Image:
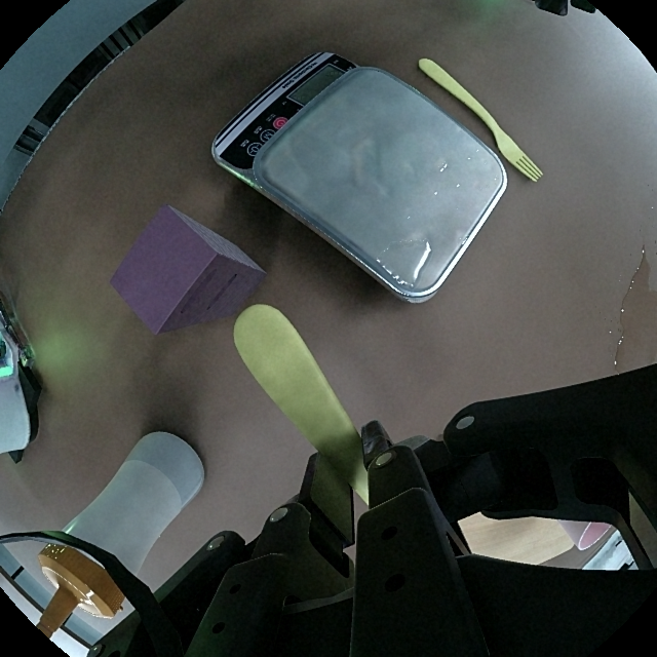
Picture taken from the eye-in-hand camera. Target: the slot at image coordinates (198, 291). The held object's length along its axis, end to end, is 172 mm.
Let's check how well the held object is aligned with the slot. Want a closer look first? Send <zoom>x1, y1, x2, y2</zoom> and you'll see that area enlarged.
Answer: <zoom>50, 110, 420, 480</zoom>
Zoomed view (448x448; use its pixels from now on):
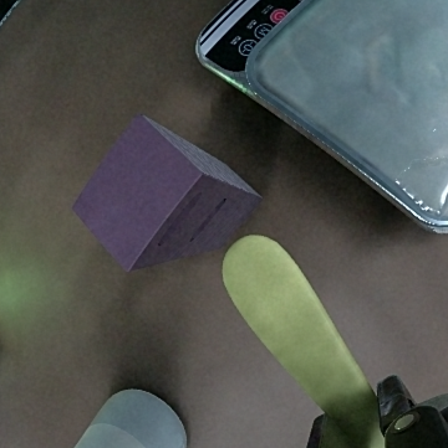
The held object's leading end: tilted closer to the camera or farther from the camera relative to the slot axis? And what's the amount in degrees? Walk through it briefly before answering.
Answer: If it were straight, the held object would be seen about 81° from end-on
It's seen about 75° from end-on
Its rear end leans 81 - 75 = 6° closer to the camera, so its leading end points farther from the camera
Answer: Farther, 6°
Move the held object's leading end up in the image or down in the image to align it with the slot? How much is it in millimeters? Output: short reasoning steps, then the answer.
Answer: Leading end at (236, 241), slot at (179, 219)
Gap along the axis ≈ 21.1 mm
Pushed straight in, it lands at (189, 197)
Its miss has a component of 22.9 px up in the image
Scale that way ≈ 3.05 px/mm
Offset = 22.9 / 3.05 = 7.5 mm
Answer: Down, 7.5 mm
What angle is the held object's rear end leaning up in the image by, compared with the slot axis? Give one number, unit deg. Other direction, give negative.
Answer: -14
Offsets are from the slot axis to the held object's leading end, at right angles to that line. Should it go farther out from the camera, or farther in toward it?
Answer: Farther out from the camera, 7.6 mm.
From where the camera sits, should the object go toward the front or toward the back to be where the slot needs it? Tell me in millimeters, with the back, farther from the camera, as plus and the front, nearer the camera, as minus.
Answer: +7.6 mm
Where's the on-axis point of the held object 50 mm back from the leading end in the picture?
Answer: (328, 376)
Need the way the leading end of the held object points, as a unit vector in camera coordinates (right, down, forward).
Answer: [-0.57, -0.82, 0.05]
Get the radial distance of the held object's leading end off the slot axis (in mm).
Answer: 10.7 mm
